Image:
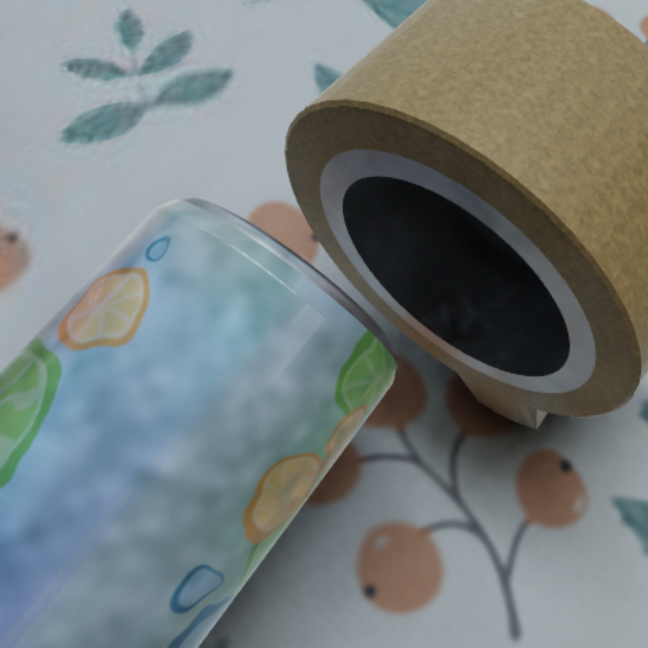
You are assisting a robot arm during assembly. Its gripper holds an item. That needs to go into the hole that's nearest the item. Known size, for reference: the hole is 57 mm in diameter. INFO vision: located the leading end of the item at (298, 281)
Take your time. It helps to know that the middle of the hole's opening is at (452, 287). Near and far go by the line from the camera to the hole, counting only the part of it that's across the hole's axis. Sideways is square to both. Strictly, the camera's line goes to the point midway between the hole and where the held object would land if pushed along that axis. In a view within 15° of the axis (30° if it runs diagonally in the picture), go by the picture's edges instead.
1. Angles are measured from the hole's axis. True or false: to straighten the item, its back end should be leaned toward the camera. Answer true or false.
true
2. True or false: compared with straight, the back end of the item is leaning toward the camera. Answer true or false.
false
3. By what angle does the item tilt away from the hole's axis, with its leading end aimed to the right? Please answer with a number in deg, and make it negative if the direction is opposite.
-4
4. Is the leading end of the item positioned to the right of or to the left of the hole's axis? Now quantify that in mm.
left, 24.0 mm
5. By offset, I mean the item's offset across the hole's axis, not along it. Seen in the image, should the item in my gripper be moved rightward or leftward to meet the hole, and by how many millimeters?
Rightward, 24.0 mm
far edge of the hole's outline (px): (413, 317)
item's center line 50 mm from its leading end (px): (126, 488)
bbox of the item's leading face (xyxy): [188, 192, 400, 356]
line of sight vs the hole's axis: 65°
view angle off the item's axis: 81°
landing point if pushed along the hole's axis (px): (352, 226)
